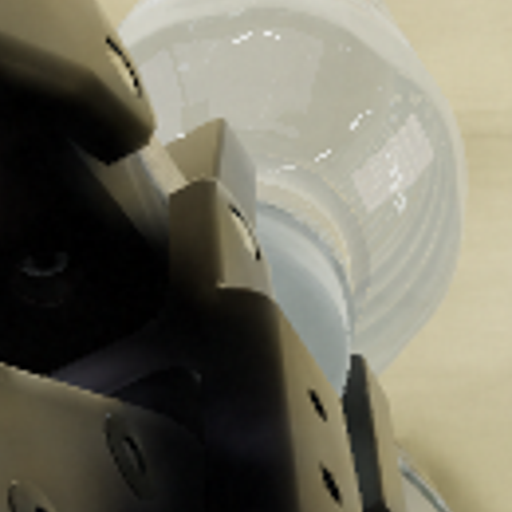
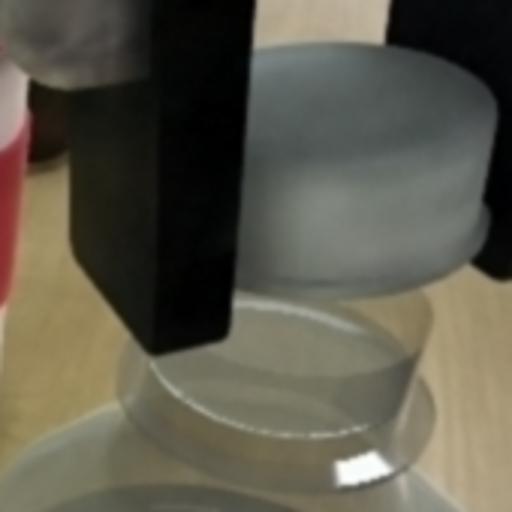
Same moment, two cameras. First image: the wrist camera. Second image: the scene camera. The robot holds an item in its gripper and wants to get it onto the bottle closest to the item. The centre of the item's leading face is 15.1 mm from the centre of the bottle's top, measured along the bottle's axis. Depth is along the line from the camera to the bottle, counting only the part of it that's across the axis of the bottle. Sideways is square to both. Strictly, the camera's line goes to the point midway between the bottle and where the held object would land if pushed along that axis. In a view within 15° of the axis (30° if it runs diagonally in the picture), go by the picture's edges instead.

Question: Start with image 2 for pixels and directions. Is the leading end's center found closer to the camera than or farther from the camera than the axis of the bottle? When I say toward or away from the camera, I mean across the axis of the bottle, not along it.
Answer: Farther
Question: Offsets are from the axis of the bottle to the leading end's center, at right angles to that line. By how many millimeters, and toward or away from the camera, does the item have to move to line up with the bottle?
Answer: 2.2 mm toward the camera.
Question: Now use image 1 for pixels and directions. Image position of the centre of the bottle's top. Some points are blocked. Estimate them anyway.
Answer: (246, 281)
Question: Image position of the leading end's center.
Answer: (224, 317)
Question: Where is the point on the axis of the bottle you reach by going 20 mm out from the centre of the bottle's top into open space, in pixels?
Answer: (243, 332)
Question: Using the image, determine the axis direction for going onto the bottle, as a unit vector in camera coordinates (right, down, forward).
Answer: [0.07, -0.24, 0.97]
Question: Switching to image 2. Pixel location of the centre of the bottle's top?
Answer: (275, 355)
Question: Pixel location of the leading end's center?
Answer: (304, 215)
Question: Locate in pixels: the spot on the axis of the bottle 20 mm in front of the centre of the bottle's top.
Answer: (313, 180)
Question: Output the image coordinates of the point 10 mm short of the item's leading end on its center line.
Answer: (316, 118)
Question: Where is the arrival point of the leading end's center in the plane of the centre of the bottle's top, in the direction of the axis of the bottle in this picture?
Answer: (276, 342)
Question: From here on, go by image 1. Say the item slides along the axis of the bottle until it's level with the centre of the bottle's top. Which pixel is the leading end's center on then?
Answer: (228, 279)
